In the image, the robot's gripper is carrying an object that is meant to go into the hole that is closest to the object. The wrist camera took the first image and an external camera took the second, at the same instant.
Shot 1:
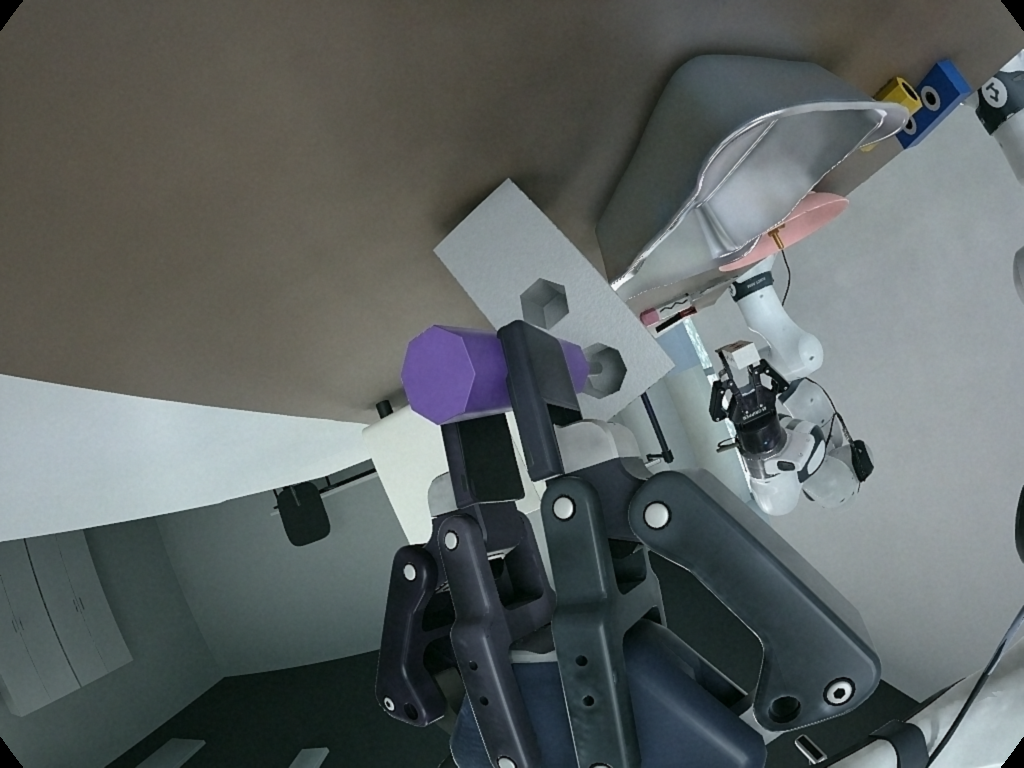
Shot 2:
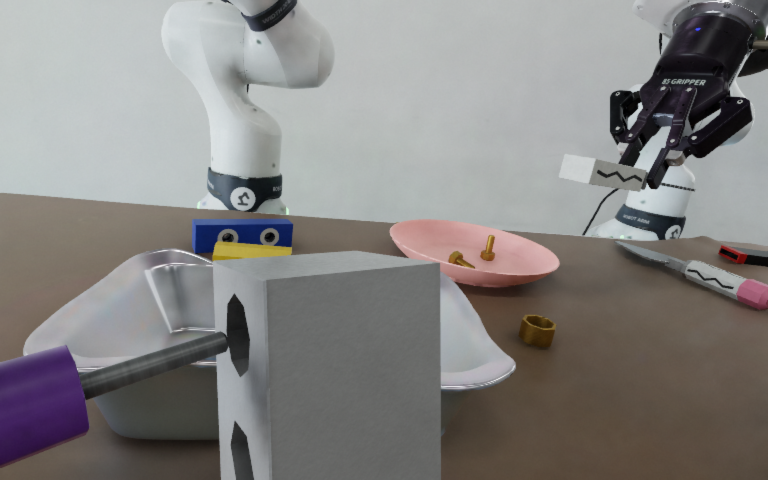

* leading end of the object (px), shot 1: (596, 368)
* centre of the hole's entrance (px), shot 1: (598, 370)
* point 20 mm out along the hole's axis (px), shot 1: (591, 370)
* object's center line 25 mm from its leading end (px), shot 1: (573, 369)
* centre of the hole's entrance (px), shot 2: (237, 335)
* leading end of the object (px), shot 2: (225, 340)
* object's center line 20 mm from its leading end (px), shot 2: (150, 365)
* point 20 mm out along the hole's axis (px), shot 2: (160, 347)
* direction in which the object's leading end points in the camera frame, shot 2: [0.72, -0.17, 0.67]
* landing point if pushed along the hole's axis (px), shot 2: (237, 338)
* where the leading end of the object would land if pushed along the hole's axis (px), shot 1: (597, 368)
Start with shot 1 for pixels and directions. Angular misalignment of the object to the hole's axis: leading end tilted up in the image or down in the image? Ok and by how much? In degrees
1° up
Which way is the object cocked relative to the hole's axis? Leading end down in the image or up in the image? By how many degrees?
1° up
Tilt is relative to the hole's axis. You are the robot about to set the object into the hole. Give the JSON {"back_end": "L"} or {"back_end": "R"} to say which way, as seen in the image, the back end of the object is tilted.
{"back_end": "L"}
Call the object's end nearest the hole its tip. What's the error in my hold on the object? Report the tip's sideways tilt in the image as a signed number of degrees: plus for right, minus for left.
11°
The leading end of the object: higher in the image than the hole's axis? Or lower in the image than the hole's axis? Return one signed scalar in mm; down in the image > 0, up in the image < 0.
-1.0
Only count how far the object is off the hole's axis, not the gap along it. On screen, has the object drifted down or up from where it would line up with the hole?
Up
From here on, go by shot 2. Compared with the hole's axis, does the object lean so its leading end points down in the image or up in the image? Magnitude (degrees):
9° up
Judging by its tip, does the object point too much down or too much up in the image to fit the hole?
up
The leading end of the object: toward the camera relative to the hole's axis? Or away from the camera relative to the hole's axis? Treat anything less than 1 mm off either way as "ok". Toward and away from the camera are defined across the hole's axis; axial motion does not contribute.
ok
